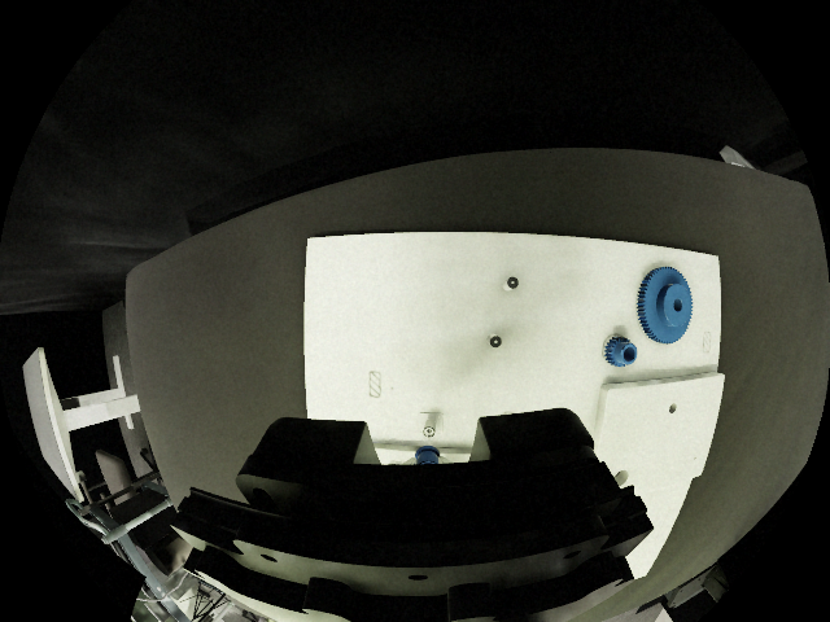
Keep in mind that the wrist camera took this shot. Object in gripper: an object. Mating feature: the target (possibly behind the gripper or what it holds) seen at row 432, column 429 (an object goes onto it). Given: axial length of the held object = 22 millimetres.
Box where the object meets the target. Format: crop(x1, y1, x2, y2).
crop(380, 370, 510, 500)
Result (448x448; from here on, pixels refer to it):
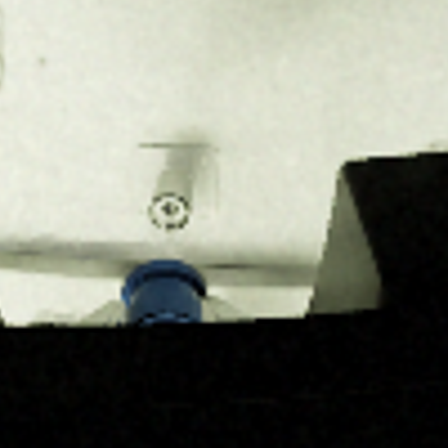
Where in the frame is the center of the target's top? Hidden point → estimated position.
(169, 213)
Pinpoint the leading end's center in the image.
(164, 291)
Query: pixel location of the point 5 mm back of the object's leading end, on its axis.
(165, 308)
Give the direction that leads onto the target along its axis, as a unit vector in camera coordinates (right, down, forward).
[0.13, 0.01, 0.99]
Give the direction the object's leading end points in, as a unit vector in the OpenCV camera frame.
[0.02, -0.13, 0.99]
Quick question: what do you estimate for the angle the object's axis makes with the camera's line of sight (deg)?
36 degrees
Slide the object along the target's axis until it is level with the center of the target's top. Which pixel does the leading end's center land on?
(180, 214)
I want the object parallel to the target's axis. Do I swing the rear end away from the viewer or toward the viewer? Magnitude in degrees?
Hard to tell from this view: probably between 23 degrees toward and 6 degrees away. A closer look or another angle would help.
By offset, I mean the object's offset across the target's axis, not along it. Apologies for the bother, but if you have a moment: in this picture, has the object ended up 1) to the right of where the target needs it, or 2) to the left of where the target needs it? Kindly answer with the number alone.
1
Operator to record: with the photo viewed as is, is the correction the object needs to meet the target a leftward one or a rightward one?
Leftward
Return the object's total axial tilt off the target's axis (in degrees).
10 degrees
